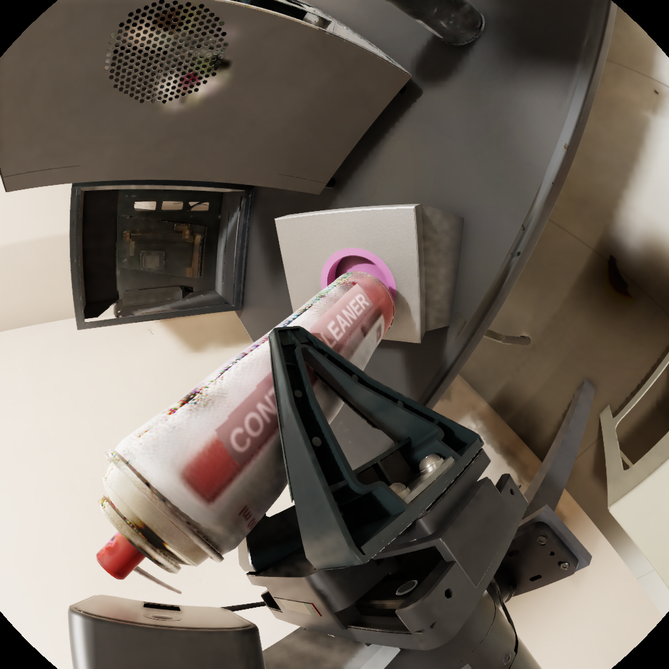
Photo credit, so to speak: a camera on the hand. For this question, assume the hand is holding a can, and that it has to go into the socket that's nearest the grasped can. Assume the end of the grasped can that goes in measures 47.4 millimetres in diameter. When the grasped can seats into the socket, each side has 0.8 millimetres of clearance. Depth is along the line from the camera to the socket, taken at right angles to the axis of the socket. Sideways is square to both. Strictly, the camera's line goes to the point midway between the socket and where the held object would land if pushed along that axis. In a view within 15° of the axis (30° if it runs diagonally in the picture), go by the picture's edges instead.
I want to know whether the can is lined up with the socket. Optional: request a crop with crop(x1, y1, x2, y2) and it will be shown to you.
crop(170, 180, 530, 540)
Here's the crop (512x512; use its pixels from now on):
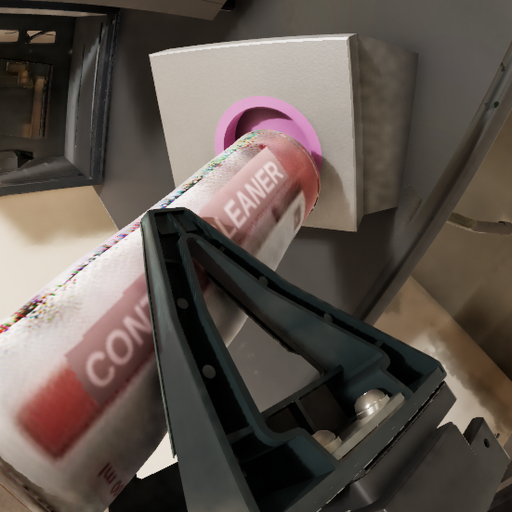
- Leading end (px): (272, 177)
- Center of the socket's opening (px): (265, 153)
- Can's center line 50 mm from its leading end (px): (221, 231)
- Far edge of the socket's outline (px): (238, 181)
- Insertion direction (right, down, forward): [0.44, -0.47, 0.76]
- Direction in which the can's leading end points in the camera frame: [0.44, -0.47, 0.76]
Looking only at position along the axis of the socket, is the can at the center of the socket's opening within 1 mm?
No
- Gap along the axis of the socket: 20 mm
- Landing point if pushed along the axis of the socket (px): (287, 162)
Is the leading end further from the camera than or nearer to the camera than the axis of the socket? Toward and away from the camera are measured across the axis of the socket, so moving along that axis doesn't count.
Nearer
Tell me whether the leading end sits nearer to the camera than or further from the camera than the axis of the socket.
Nearer
